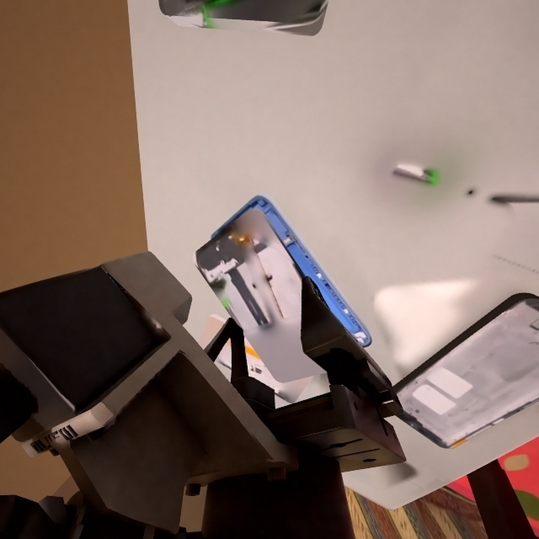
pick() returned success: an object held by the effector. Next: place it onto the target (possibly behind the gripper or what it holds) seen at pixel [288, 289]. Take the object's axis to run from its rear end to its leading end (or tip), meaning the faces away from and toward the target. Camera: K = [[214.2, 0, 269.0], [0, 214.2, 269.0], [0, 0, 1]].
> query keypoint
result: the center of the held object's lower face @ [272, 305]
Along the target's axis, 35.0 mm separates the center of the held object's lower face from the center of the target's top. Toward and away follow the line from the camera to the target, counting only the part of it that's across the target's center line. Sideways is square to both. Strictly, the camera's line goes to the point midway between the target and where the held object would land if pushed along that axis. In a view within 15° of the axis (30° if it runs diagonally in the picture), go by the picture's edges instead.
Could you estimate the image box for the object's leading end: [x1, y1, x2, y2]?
[189, 204, 358, 382]

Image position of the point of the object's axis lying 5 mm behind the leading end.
[271, 308]

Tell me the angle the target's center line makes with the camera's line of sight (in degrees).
34°

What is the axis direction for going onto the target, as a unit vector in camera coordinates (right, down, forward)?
[0.35, -0.41, 0.84]

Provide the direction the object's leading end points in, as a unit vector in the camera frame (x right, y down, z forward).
[0.22, -0.31, 0.92]

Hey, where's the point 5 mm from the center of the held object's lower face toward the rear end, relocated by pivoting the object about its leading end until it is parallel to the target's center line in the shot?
[270, 309]

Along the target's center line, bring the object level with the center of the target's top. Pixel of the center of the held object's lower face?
[285, 286]

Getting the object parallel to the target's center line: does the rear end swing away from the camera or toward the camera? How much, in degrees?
Away, 10°

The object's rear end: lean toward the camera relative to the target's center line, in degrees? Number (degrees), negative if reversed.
10

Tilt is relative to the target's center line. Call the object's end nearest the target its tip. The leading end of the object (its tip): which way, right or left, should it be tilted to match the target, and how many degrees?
Right, 4°

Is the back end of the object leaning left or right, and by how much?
Right, 4°

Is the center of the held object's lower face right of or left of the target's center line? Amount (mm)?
Left, 4.1 mm

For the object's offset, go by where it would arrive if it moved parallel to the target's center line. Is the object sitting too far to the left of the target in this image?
Yes

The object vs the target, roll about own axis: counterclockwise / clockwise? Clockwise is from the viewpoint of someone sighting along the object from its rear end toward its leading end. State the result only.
Clockwise

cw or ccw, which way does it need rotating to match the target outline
ccw

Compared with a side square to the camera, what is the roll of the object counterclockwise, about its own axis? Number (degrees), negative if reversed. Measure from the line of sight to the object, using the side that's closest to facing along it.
-34
